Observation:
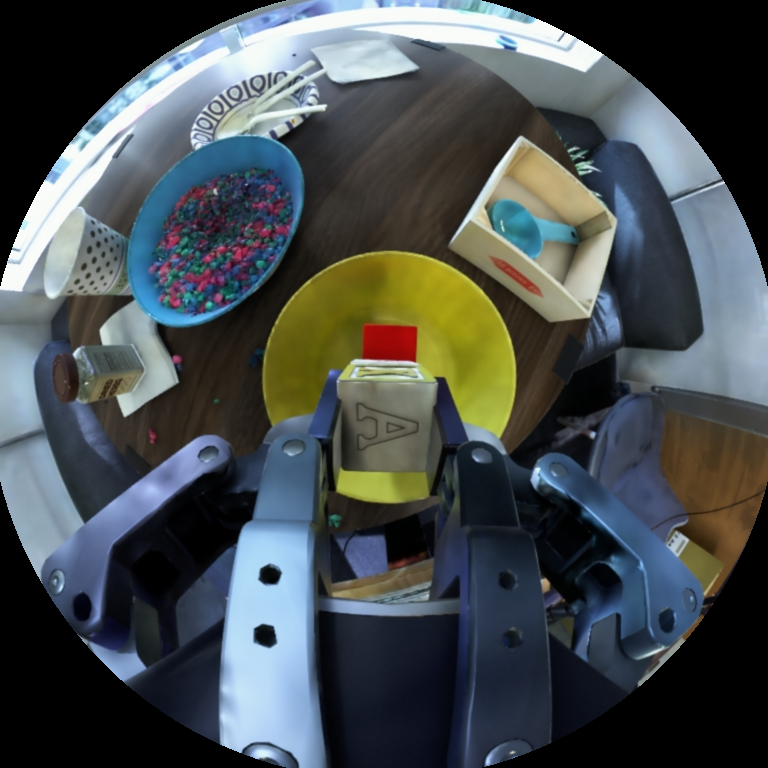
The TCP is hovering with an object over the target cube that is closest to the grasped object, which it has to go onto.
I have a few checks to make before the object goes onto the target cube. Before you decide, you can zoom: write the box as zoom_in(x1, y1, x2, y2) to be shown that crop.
zoom_in(330, 310, 470, 450)
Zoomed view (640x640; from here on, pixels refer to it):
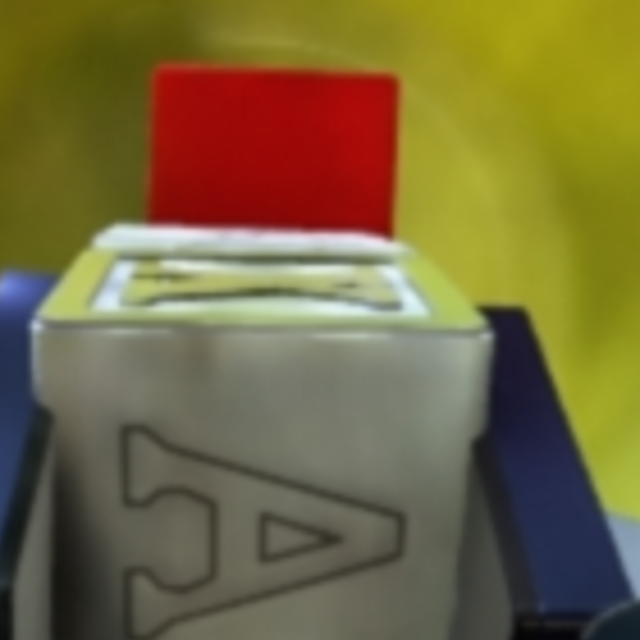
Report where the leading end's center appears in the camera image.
[253, 418]
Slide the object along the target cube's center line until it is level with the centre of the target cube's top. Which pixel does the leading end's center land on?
[249, 405]
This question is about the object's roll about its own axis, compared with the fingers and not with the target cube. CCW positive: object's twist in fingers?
+3°
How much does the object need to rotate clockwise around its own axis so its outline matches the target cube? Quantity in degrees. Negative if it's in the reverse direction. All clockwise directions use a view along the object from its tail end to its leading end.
2
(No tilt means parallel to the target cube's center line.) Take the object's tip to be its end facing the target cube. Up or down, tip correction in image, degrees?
Down 7°
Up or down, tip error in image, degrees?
Up 7°
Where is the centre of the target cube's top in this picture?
[250, 401]
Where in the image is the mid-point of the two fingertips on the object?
[259, 396]
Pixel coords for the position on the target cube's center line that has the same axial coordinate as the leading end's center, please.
[254, 414]
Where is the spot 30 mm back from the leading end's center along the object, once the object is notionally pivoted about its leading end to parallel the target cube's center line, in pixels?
[280, 506]
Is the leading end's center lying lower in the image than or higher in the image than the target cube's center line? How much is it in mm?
Lower, 0.4 mm
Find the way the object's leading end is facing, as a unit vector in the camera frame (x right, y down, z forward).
[-0.01, -0.24, 0.97]
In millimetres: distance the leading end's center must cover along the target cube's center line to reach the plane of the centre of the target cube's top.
Can't tell exactly from nearly end-on: roughly 2 to 15 mm. A look from the side would settle it.
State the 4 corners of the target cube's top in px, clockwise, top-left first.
[89, 236], [421, 249], [401, 556], [83, 549]
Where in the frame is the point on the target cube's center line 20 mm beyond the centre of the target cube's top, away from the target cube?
[264, 447]
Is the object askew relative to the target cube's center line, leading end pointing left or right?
Right
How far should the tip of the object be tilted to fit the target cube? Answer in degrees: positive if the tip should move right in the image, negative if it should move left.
-3°
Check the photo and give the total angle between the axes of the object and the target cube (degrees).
7°
